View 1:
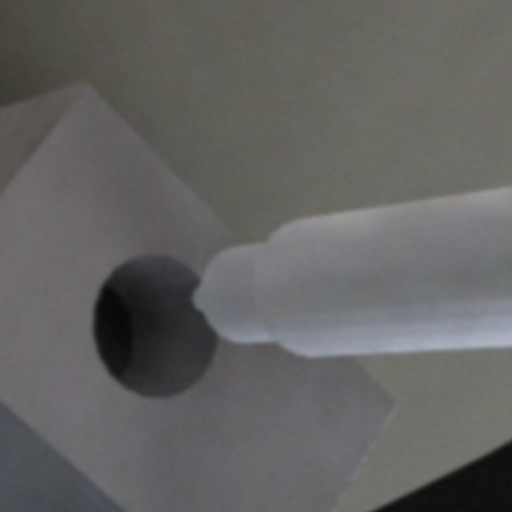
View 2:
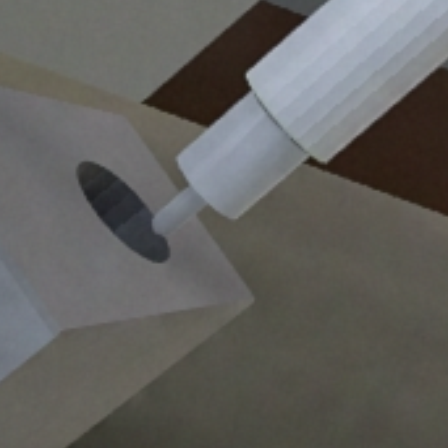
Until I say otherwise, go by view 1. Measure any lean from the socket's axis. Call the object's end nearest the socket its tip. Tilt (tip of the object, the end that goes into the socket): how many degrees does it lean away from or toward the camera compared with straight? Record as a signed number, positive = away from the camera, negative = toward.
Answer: 2°
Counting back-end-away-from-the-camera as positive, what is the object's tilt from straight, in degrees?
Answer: -2 degrees
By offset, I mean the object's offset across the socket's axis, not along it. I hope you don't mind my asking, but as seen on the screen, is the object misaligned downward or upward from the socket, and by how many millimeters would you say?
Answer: Upward, 2 mm
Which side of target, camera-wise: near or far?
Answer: Far.
